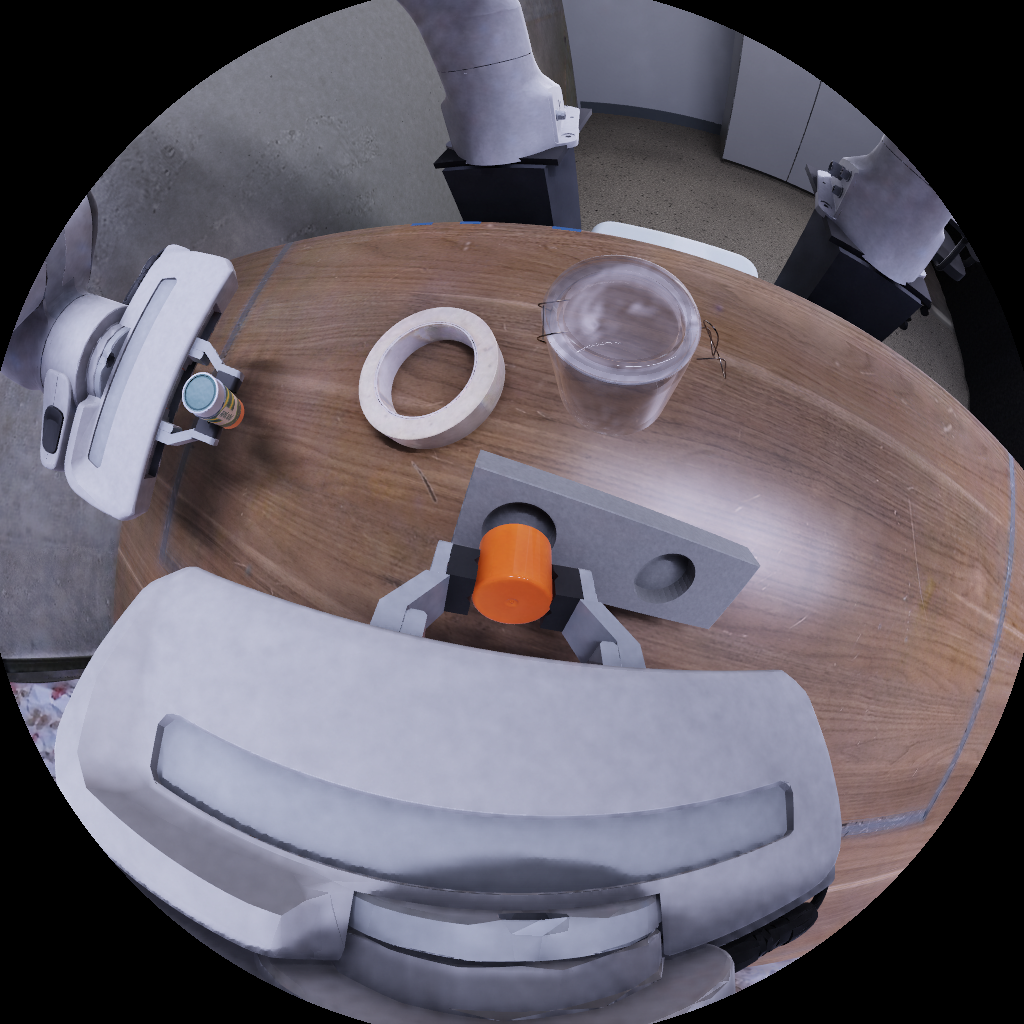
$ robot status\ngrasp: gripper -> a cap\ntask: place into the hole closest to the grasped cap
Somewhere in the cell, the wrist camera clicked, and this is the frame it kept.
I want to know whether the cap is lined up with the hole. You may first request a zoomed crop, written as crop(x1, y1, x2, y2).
crop(420, 450, 630, 660)
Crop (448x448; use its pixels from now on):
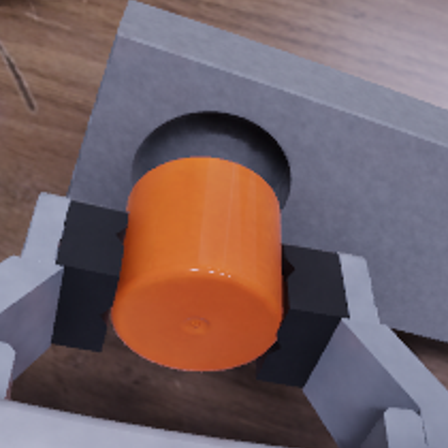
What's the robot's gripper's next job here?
Swing the cap's back end 9° to the near side, pivoting on its leading end. Shift the cap 3 mm to the far side. Then slide it straight in.
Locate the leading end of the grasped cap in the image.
[203, 214]
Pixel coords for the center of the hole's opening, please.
[210, 181]
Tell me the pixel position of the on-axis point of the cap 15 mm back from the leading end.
[199, 280]
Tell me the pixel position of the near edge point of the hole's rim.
[216, 111]
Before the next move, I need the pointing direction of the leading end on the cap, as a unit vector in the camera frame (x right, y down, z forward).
[0.05, -0.63, 0.77]
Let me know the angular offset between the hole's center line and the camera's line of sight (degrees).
34
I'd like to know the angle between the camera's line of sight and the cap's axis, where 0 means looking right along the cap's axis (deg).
45
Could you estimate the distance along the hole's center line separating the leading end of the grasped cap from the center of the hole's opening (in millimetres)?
15
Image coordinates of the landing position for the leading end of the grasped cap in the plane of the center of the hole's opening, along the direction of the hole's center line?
[207, 167]
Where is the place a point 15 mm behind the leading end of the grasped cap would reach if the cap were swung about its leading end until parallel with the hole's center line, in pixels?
[198, 270]
